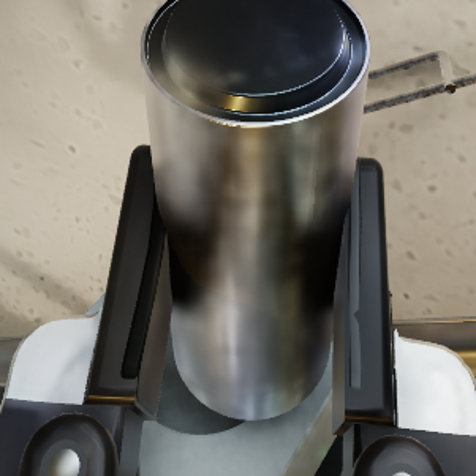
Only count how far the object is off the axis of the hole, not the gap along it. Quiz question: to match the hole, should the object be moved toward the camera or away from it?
Away from it
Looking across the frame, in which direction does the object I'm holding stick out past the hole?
To the right.
